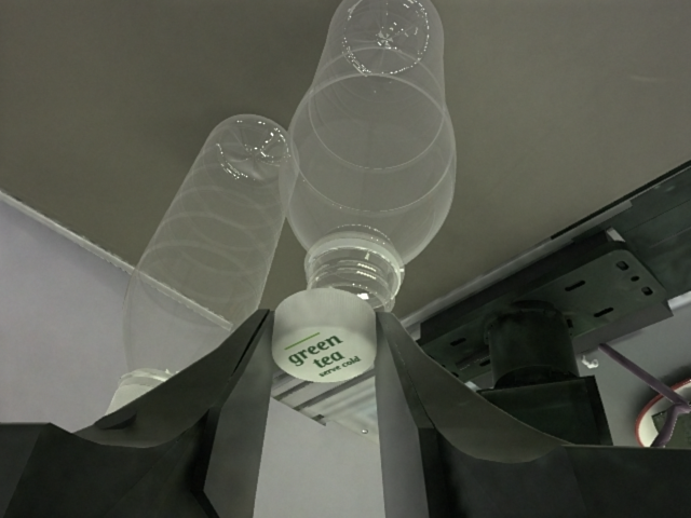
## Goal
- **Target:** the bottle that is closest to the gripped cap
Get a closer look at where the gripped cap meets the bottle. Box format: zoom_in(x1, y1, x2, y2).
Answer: zoom_in(220, 210, 430, 420)
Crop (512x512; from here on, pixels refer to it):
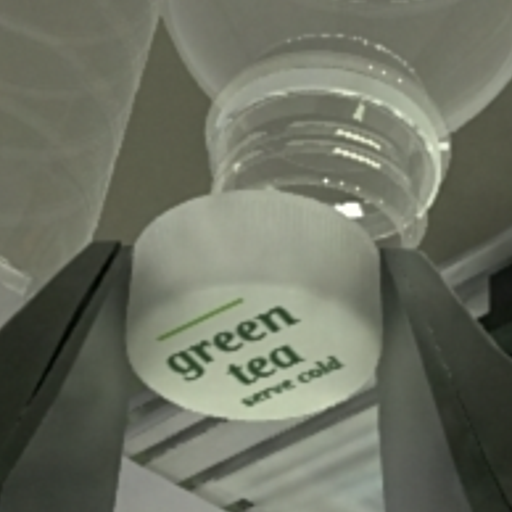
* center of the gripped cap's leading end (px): (256, 270)
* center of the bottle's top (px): (313, 245)
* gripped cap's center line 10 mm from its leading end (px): (254, 339)
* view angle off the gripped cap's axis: 53°
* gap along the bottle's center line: 3.1 mm
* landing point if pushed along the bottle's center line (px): (259, 250)
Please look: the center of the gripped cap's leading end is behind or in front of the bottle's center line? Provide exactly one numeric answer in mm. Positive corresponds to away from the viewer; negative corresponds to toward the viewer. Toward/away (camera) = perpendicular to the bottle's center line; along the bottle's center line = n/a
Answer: +2.7
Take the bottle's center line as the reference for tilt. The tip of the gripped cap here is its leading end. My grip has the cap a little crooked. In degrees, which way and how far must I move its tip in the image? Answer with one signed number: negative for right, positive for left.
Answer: -7°
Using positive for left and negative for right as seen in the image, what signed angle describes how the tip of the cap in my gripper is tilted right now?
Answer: 7°
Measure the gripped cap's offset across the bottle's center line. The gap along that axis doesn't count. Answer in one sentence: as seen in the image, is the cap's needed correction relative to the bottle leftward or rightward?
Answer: Its needed correction is rightward.
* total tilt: 7°
